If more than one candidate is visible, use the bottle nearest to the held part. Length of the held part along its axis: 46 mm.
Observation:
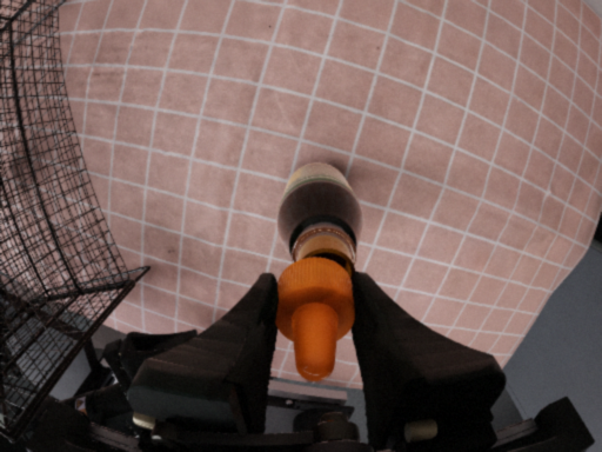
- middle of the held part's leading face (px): (314, 289)
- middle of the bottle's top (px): (325, 275)
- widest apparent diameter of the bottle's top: 60 px
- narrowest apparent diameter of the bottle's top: 52 px
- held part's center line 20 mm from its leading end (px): (315, 320)
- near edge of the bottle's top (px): (324, 248)
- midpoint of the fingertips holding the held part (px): (314, 291)
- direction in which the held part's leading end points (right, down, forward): [0.02, -0.38, 0.92]
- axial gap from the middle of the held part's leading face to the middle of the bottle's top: 3.3 mm
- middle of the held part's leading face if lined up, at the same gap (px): (325, 279)
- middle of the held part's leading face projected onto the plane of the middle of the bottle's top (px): (314, 285)

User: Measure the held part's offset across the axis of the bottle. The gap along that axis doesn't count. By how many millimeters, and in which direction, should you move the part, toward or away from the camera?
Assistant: 4.4 mm toward the camera

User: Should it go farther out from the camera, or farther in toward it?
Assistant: Farther in toward the camera, 4.4 mm.

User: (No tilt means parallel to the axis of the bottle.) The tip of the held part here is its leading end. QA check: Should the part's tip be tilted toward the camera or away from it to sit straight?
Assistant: The tip should be tilted 3° away from the camera.
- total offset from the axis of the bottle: 6.6 mm
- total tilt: 3°
